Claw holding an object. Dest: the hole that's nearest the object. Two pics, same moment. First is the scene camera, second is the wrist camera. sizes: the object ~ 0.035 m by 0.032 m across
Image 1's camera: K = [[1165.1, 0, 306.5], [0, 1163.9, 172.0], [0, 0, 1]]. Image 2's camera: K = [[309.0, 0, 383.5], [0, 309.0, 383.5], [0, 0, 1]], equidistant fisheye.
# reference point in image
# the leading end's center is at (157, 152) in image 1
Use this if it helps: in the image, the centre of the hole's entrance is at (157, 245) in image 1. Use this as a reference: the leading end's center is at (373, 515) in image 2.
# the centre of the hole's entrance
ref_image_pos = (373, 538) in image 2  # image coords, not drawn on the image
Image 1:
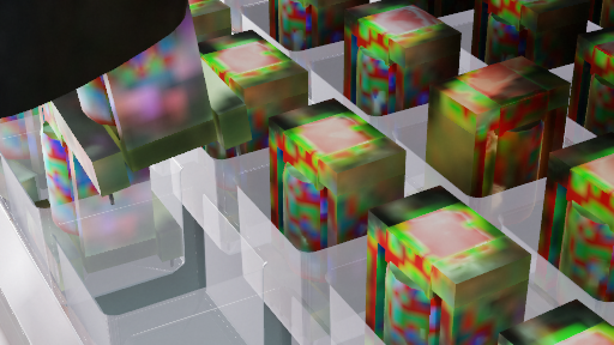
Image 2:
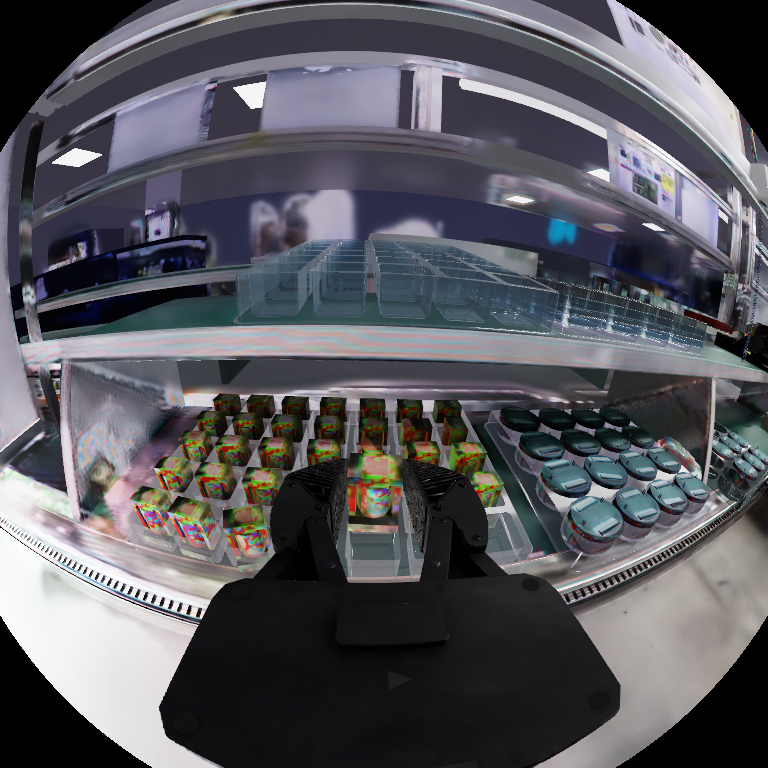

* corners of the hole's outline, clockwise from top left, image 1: (48, 227), (200, 183), (271, 265), (106, 318)
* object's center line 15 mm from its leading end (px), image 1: (143, 96)
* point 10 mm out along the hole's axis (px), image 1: (154, 210)
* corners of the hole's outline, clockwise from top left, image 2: (347, 518), (398, 519), (402, 559), (344, 559)
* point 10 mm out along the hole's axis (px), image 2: (373, 530)
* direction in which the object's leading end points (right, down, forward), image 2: [-0.05, 0.85, 0.52]
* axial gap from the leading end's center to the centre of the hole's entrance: 24.8 mm
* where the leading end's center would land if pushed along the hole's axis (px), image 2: (372, 536)
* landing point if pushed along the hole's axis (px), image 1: (165, 242)
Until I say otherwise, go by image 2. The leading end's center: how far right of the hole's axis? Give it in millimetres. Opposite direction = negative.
-0.5
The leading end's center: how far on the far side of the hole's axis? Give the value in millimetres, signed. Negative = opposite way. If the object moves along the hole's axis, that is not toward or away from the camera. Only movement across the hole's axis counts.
2.2
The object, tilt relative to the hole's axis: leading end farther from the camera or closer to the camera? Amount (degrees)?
8 deg farther
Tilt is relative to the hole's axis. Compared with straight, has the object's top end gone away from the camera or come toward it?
Toward
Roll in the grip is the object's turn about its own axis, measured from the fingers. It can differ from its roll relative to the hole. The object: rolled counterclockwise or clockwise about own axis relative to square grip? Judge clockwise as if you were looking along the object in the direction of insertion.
clockwise
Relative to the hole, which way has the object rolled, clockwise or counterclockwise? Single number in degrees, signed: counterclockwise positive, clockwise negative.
-2
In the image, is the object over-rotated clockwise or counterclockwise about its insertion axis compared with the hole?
clockwise
